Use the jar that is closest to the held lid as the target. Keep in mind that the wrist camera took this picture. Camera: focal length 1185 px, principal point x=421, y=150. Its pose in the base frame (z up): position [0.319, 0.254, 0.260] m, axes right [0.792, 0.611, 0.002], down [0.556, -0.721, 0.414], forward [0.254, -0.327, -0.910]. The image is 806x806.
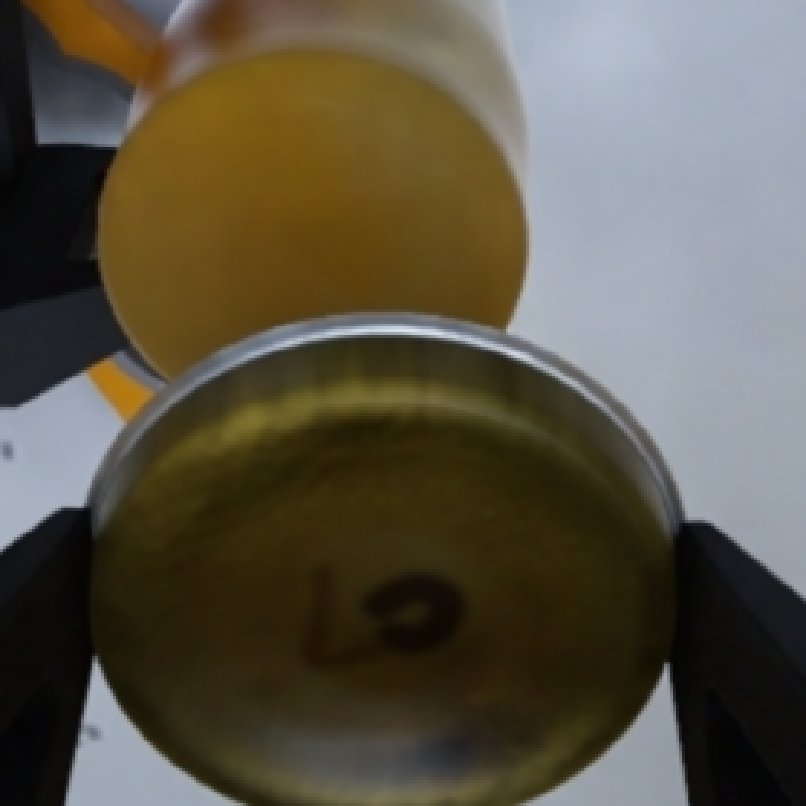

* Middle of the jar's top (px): x=310, y=270
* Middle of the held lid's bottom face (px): x=385, y=561
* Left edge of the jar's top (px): x=103, y=252
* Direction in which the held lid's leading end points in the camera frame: [-0.01, -0.39, 0.92]
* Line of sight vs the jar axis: 31 degrees
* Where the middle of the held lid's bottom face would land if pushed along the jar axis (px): x=391, y=377
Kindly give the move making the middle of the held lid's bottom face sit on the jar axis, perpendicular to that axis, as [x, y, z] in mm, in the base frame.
[-16.6, 6.2, 0.0]
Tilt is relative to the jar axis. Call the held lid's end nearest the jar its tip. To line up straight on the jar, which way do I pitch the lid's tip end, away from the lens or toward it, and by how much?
Toward the lens, 2°
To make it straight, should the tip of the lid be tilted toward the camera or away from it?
The tip should be tilted 2° toward the camera.
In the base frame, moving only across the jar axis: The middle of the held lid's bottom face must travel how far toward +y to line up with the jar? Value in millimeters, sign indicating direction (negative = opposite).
6
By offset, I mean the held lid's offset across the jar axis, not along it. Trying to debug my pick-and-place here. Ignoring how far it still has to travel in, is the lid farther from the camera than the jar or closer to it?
Farther
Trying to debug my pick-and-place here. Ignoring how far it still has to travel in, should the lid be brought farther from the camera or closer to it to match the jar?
Closer
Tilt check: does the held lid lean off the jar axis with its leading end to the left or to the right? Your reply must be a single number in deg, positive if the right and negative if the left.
-1
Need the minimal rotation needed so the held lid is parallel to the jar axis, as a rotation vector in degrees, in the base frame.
[2, 0, 0]
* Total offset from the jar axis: 18 mm
